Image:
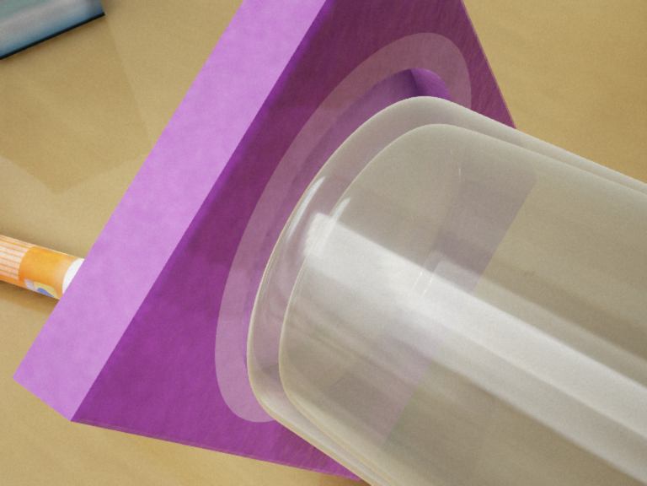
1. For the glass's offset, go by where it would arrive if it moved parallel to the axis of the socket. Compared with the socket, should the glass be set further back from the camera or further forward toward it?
Further back
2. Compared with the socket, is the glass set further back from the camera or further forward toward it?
Further forward
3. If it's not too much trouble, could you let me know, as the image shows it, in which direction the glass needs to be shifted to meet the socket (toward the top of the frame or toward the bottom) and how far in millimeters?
Toward the top of the frame, 4.2 mm
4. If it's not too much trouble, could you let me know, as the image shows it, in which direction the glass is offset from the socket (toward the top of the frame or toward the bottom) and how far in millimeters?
Toward the bottom of the frame, 4.2 mm
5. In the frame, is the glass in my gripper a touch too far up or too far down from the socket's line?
down
